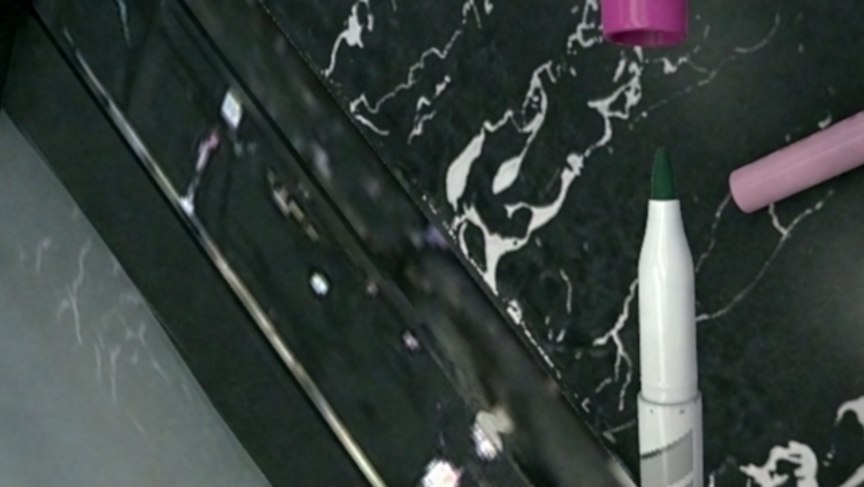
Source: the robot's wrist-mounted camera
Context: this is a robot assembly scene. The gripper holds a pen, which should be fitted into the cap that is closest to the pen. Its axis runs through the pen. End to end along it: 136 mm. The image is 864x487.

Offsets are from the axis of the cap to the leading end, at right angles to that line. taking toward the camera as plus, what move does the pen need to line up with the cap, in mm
+4.0 mm
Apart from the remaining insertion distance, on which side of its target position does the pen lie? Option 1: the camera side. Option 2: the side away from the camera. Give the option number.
2
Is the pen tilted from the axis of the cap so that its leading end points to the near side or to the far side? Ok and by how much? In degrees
8.8° to the near side
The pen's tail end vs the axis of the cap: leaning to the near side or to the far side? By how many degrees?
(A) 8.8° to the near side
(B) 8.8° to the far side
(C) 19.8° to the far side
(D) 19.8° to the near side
B
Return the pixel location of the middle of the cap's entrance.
(645, 38)
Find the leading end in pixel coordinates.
(662, 147)
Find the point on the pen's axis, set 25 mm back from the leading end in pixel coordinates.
(667, 324)
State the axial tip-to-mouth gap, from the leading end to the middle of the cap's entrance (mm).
12.9
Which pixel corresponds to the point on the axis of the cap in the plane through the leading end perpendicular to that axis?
(649, 145)
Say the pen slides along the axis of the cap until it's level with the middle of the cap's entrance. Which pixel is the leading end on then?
(659, 44)
